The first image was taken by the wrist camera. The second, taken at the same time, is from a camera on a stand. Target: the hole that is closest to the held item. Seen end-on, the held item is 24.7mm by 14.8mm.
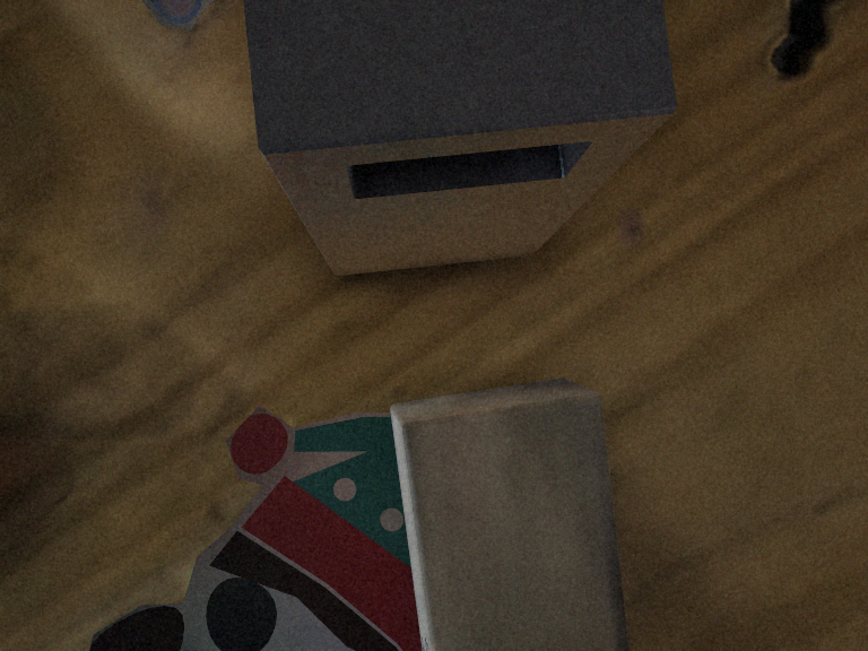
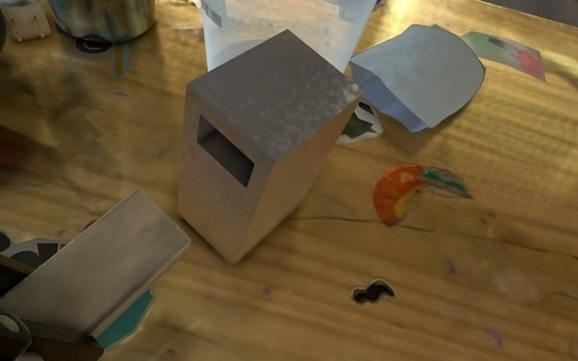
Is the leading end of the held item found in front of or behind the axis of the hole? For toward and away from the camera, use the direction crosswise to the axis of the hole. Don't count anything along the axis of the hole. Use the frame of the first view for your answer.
behind
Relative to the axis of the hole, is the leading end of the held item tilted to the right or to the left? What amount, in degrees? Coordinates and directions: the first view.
0°
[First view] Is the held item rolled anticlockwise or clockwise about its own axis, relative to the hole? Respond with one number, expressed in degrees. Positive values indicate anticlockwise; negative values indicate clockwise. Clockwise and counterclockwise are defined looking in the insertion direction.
-6
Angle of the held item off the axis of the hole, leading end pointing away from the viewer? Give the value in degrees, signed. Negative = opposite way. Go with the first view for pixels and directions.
-9
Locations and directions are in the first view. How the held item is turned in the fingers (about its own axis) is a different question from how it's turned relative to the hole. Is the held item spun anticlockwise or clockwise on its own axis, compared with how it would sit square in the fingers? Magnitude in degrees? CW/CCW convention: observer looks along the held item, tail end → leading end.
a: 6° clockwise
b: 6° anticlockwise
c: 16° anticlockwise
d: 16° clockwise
d
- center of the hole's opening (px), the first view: (465, 172)
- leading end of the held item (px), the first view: (490, 398)
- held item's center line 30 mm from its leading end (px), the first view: (518, 624)
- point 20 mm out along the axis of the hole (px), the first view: (485, 350)
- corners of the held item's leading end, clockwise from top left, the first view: (388, 403), (565, 376), (603, 392), (401, 424)
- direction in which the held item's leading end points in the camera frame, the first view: [-0.13, -0.99, -0.10]
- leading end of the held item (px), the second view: (166, 218)
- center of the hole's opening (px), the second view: (223, 152)
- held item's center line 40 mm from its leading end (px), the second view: (62, 309)
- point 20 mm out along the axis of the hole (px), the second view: (178, 184)
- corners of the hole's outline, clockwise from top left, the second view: (199, 113), (254, 163), (246, 188), (196, 142)
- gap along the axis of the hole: 25.7 mm
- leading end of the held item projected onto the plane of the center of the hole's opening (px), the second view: (221, 177)
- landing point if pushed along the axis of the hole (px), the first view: (467, 199)
